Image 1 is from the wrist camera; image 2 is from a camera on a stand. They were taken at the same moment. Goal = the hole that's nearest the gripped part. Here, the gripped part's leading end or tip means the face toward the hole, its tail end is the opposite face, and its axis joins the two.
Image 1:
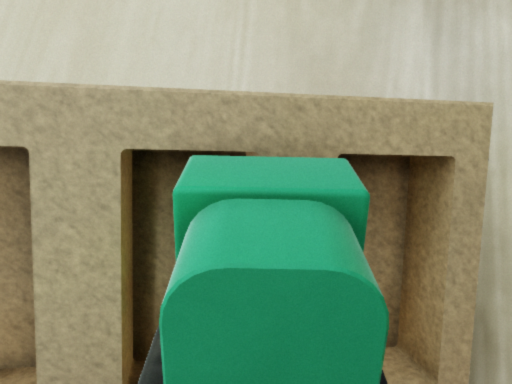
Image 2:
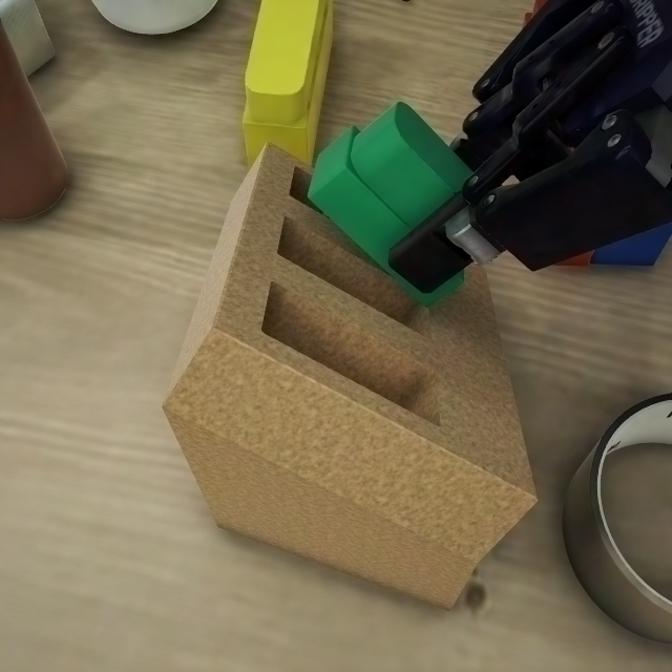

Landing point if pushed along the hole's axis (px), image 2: (355,256)

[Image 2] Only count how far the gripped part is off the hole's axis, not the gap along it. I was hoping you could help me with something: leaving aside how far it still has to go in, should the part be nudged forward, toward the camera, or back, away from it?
forward

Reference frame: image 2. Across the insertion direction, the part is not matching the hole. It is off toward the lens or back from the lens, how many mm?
Back from the lens, 15.2 mm.
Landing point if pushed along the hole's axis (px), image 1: (255,275)
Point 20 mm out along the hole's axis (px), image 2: (387,234)

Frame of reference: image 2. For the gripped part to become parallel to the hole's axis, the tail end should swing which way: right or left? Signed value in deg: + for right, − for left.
-16
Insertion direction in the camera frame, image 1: [-0.16, -0.12, 0.98]

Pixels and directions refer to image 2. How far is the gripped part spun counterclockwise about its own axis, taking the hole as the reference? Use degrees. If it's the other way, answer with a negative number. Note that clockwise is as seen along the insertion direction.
2

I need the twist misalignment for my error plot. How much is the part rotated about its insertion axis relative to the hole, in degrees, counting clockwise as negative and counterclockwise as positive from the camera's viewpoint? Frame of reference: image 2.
2°
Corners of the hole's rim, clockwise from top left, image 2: (284,215), (427,297), (431,340), (276,253)
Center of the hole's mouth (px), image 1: (190,281)
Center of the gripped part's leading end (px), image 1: (264,292)
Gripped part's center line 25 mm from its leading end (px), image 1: (265,378)
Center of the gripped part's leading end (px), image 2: (372,231)

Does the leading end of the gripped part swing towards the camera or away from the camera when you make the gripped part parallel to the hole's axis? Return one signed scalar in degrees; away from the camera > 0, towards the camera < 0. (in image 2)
-5

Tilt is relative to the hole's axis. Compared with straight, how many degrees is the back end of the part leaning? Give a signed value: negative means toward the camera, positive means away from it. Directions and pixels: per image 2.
-5°
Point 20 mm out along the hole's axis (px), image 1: (191,314)
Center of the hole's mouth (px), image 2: (357,277)
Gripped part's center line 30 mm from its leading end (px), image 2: (434,184)

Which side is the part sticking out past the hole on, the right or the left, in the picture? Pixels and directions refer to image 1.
right

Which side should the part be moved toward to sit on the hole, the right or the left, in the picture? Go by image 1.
left

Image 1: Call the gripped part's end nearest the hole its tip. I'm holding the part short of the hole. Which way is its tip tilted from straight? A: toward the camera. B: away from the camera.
A
